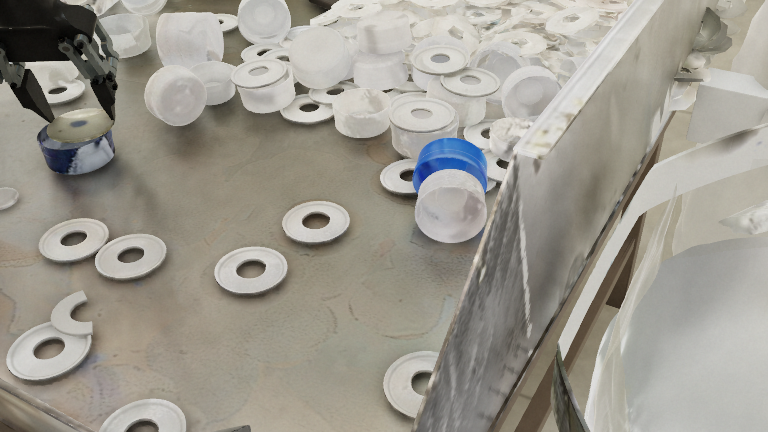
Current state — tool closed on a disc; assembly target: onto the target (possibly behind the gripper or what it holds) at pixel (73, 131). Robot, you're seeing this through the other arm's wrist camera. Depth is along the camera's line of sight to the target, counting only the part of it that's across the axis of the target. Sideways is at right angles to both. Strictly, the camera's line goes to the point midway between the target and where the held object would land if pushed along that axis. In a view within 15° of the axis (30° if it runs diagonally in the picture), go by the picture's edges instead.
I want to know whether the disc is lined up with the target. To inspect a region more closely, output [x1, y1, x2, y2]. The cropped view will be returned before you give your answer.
[20, 60, 170, 210]
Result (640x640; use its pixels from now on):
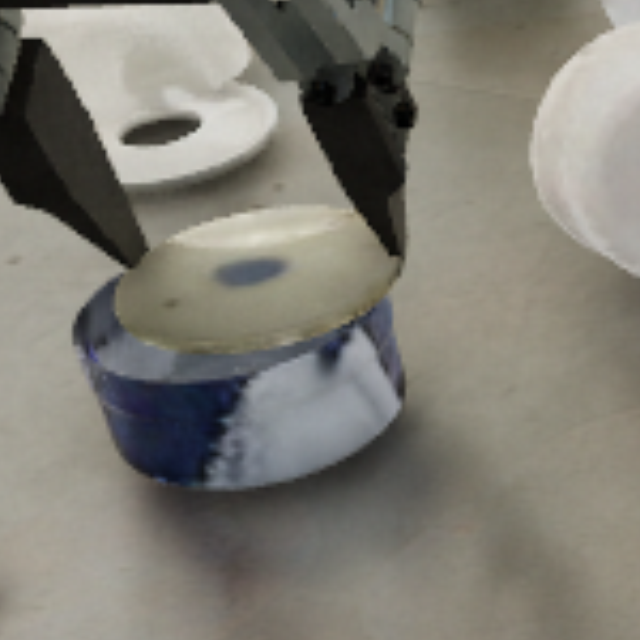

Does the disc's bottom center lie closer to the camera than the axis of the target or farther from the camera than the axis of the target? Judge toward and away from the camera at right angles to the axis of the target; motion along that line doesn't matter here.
farther

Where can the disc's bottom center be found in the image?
(262,284)

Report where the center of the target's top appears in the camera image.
(230,305)

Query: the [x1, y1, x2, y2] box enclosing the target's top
[70, 230, 384, 386]

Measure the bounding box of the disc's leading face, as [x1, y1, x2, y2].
[117, 216, 404, 356]

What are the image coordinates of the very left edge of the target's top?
(70,342)

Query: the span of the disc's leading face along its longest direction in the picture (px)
293 px

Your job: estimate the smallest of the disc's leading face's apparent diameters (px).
129 px

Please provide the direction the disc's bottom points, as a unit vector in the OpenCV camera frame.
[0.03, 0.80, 0.59]

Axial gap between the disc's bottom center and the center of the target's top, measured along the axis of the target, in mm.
1 mm

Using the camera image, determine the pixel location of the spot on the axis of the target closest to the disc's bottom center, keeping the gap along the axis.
(228,299)

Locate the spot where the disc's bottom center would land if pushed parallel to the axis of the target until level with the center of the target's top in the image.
(264,290)
